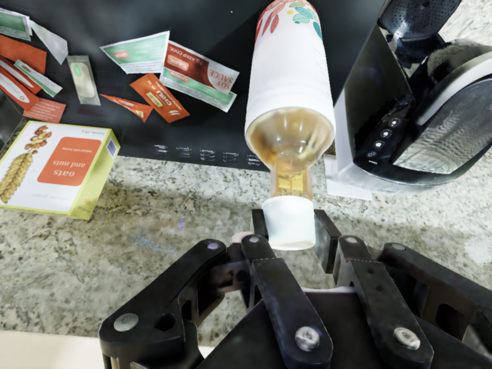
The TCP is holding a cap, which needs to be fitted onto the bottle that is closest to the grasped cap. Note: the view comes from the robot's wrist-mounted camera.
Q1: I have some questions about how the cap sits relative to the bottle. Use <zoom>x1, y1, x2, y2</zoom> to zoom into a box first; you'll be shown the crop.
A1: <zoom>230, 170, 340, 280</zoom>
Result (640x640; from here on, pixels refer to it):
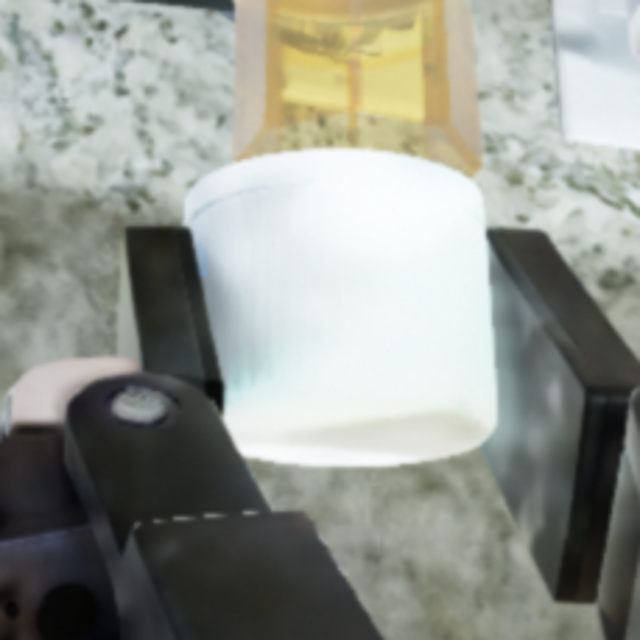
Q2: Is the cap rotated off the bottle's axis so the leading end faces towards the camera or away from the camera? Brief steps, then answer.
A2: If it were straight, the cap would be seen about 62° from end-on
It's seen about 68° from end-on
Its tail end leans 68 - 62 = 6° away from the camera, so its leading end points towards the camera
Answer: towards
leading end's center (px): (331, 206)
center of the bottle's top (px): (355, 168)
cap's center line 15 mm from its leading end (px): (332, 341)
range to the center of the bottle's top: 17.1 cm
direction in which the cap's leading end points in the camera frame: [0.06, -0.89, 0.45]
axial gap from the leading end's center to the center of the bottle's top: 4.6 mm
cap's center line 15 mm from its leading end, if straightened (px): (333, 336)
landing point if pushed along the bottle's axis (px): (330, 168)
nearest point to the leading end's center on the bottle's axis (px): (356, 206)
